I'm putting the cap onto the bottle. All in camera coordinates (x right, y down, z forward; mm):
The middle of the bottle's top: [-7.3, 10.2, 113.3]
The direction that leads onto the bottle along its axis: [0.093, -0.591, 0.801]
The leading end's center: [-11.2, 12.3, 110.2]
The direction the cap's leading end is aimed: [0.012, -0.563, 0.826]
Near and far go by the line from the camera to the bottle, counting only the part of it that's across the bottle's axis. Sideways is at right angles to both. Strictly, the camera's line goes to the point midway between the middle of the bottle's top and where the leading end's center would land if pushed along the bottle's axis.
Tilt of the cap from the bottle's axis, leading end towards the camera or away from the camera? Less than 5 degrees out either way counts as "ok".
ok
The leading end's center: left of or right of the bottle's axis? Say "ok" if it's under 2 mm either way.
left
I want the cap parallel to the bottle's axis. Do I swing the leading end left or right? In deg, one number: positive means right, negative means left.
4.1
